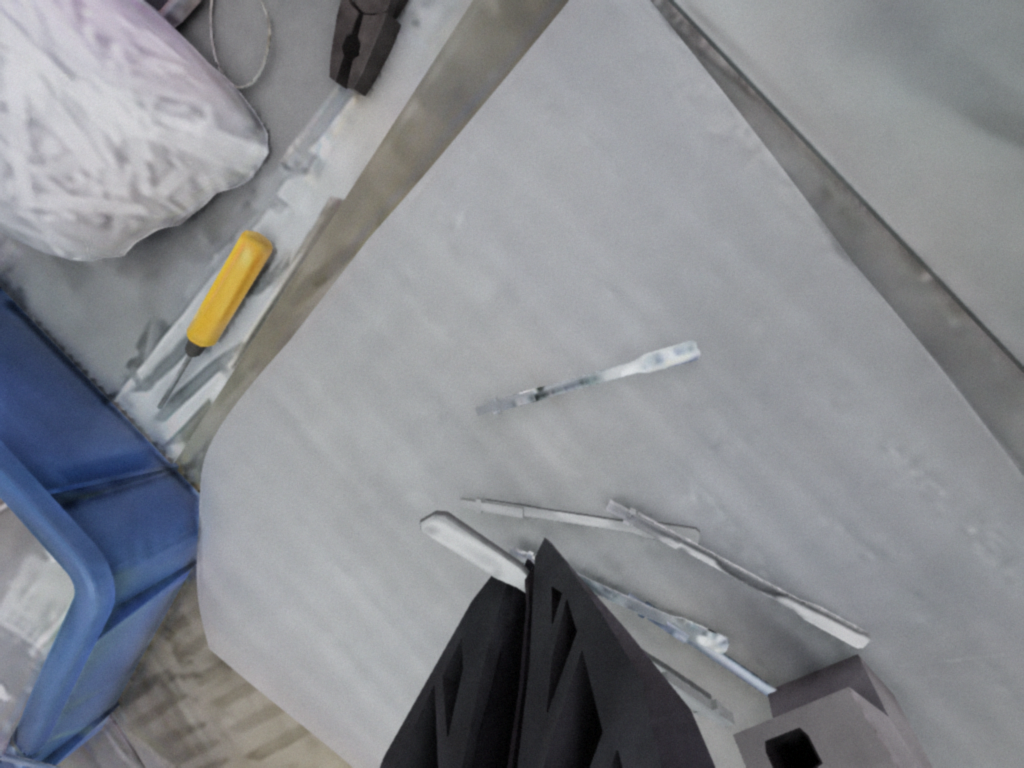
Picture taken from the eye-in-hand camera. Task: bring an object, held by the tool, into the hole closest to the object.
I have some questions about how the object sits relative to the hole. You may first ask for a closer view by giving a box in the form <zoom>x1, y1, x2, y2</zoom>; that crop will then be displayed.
<zoom>660, 508, 920, 768</zoom>
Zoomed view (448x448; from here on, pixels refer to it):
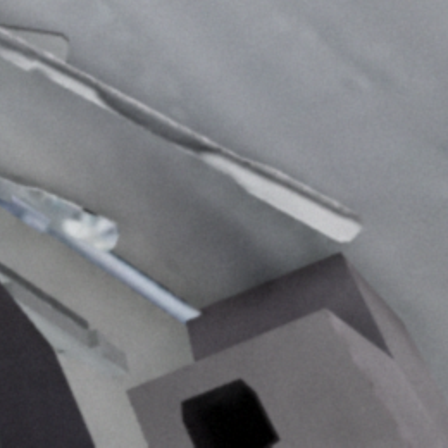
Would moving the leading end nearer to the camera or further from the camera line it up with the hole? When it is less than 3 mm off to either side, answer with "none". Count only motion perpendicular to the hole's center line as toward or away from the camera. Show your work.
Leading end at [115, 365], hole at [226, 423]
Gap along the axis ≈ 27.2 mm
Pushed straight in, it lands at [192, 403]
Its miss has a component of 38.6 px further from the camera
Scale that way ≈ 7.08 px/mm
Offset = 38.6 / 7.08 = 5.5 mm
Answer: nearer
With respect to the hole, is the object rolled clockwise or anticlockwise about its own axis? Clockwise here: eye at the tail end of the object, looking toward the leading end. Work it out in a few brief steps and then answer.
Across its leading end, its midline runs from [113, 355] to [117, 375]
Matched to the hole, that would run from [112, 355] to [119, 375]
So it's rolled about 12° clockwise
Answer: clockwise
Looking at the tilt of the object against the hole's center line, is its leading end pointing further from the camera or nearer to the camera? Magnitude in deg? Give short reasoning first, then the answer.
Leading end at [115, 365]
20 mm back along its center line: [42, 317]
If it were straight, that would be at [49, 331]
The difference has a component of 10.5 px further from the camera
At about 6.95 px/mm, that's 10.5 / 6.95 = 1.5 mm
Its tail end leans asin(1.5 / 20) = 4° that way, so its leading end points nearer to the camera
Answer: 4° nearer
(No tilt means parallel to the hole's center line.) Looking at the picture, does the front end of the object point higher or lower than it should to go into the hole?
lower
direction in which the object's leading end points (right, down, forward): [0.70, 0.61, 0.37]
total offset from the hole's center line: 5.5 mm
